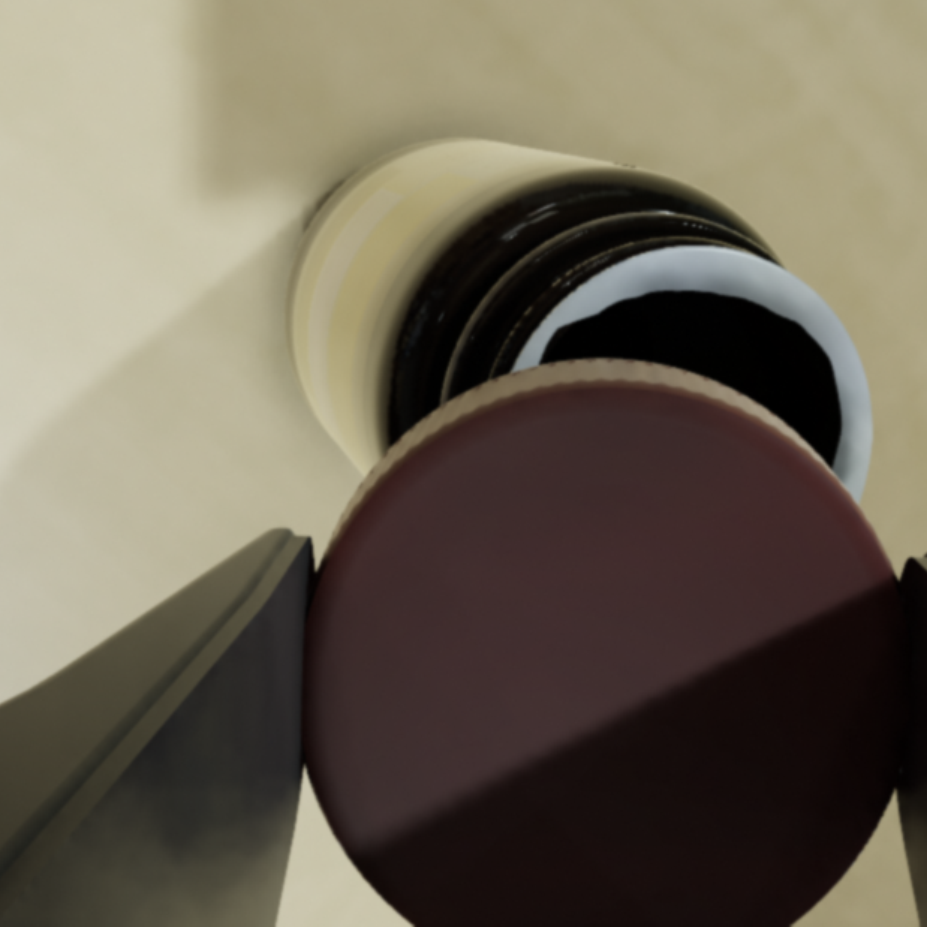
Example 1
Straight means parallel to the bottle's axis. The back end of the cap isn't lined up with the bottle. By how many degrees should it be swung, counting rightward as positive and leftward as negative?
+16°
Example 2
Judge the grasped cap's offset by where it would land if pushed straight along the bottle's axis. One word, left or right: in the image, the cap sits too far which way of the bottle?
left
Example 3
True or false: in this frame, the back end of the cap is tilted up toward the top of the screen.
True
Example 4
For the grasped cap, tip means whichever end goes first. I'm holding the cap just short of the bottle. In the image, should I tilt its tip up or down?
Up
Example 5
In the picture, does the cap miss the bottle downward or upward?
It misses downward in the picture.
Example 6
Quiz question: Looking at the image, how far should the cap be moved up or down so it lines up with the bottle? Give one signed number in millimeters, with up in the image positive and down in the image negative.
+6.7 mm
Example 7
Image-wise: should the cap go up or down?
Up
